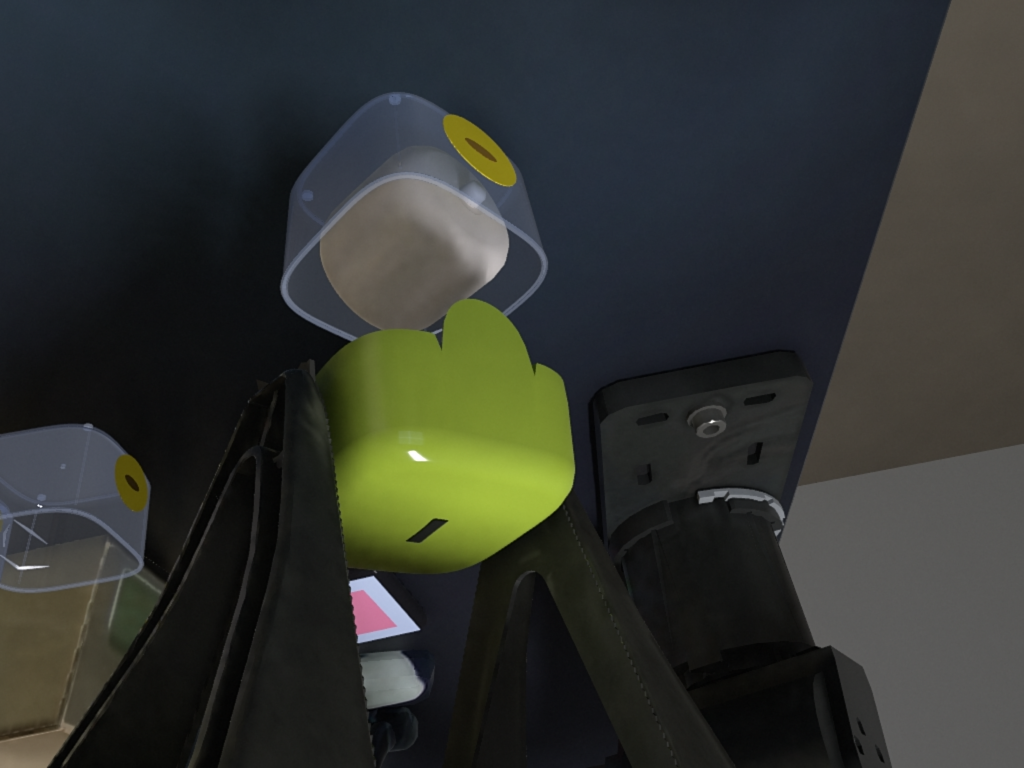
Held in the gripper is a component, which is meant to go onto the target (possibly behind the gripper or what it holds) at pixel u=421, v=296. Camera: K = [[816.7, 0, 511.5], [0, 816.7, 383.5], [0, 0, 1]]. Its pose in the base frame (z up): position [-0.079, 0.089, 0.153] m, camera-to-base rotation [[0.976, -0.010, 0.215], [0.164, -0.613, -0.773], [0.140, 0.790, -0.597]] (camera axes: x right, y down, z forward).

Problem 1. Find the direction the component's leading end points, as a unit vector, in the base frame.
[-0.01, 0.07, -1.00]
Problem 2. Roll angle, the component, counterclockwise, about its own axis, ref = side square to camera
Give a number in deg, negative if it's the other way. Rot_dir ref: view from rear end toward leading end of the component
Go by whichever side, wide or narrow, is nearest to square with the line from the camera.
-31.7
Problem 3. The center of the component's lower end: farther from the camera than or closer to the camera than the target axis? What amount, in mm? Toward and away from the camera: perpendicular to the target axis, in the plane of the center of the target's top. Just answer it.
closer, 7 mm
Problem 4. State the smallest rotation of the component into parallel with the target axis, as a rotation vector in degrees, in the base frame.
[-4, -1, 0]
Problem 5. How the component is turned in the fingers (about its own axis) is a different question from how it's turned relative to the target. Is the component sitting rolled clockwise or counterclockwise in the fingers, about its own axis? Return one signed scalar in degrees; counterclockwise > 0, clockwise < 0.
9.7
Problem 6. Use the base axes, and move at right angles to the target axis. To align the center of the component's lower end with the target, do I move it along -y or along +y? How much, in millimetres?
-y, 6 mm
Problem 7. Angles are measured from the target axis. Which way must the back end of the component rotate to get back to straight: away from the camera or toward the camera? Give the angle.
Toward the camera, 4.3°
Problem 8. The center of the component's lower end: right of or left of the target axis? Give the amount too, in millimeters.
left, 3 mm
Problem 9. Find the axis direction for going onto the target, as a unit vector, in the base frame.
[0.00, 0.00, -1.00]
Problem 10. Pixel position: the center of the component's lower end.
(413, 373)
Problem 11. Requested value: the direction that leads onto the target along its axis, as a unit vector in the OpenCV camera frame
[-0.14, -0.79, 0.60]
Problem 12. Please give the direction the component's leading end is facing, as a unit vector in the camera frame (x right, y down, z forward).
[-0.14, -0.83, 0.54]
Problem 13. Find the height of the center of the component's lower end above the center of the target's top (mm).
25 mm
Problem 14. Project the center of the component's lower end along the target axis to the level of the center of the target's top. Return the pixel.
(404, 274)
